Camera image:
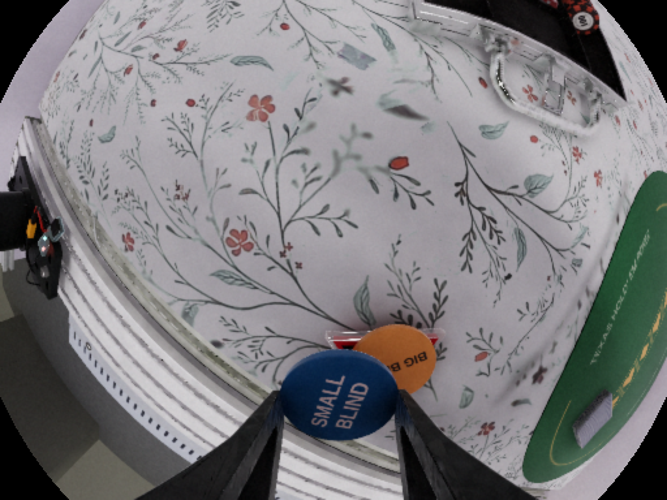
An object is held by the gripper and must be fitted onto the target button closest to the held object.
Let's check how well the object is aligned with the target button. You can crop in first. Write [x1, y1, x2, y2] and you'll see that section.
[160, 190, 470, 500]
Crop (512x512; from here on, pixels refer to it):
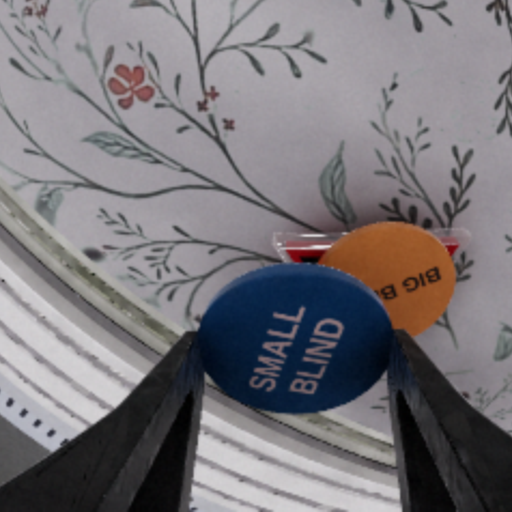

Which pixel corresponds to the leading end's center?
(295, 341)

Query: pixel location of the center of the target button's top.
(385, 293)

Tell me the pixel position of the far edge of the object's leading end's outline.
(309, 400)

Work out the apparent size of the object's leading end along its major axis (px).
190 px

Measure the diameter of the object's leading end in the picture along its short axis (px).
139 px

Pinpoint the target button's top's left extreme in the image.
(311, 305)

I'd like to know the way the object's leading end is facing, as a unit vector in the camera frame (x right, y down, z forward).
[0.02, -0.12, 0.99]

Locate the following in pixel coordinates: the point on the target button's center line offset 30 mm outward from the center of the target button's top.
(403, 353)

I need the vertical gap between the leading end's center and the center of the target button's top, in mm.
30 mm

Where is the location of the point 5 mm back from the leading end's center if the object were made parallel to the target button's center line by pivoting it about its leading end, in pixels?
(295, 353)

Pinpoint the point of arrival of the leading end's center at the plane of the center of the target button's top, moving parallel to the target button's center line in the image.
(297, 280)

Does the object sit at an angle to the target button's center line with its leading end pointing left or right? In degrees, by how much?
Left, 1 deg

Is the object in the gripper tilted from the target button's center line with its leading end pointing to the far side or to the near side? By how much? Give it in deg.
Far side, 1 deg

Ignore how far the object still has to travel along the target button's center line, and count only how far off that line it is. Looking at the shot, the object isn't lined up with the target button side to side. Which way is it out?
Left

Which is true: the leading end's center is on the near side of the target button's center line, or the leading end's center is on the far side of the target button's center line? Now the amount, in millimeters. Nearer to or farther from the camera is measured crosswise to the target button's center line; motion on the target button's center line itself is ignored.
Near side, 11 mm

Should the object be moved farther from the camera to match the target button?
Yes
